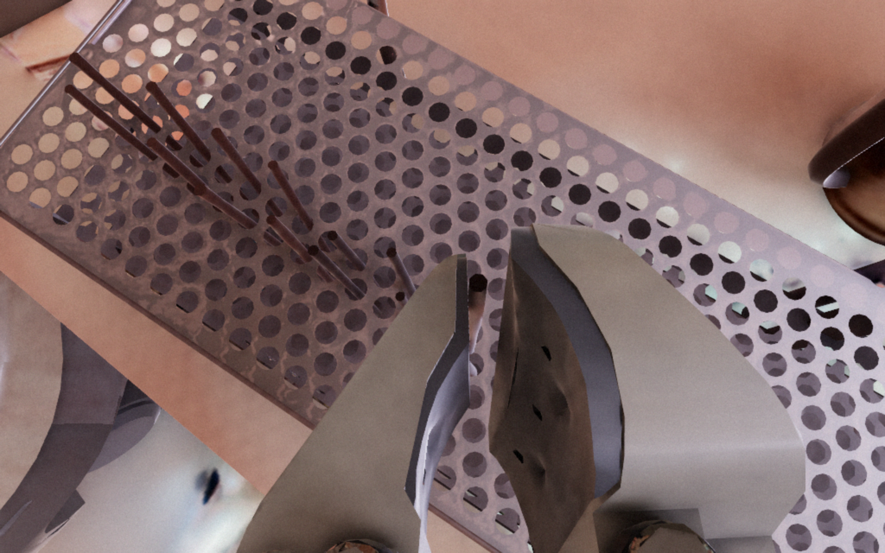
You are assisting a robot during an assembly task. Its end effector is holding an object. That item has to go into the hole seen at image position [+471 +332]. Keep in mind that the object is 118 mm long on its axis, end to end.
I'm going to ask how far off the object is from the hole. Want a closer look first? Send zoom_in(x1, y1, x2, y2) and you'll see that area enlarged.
zoom_in(420, 300, 540, 420)
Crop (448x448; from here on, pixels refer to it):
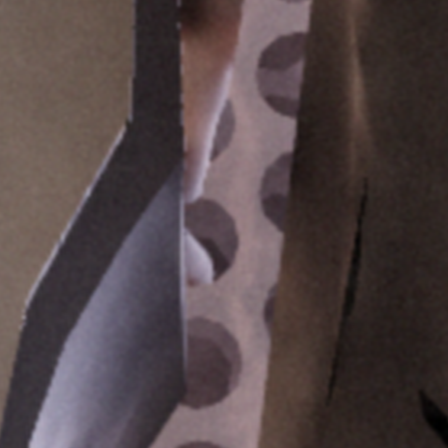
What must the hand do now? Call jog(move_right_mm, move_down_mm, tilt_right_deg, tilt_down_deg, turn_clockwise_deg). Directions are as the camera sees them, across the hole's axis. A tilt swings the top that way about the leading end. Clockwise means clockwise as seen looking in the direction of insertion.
jog(0.7, -6.3, 0, -2, 0)
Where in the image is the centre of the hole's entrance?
(191,122)
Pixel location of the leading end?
(184,186)
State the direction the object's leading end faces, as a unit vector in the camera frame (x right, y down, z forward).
[0.03, 0.20, 0.98]
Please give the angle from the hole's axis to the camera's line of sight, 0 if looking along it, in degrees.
8°
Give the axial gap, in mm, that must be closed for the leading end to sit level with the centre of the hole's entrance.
Can't tell exactly from nearly end-on: roughly 0 to 20 mm. A look from the side would help.
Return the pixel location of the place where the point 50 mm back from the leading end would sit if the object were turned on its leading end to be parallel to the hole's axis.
(189,106)
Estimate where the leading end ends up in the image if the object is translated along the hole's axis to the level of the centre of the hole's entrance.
(184,191)
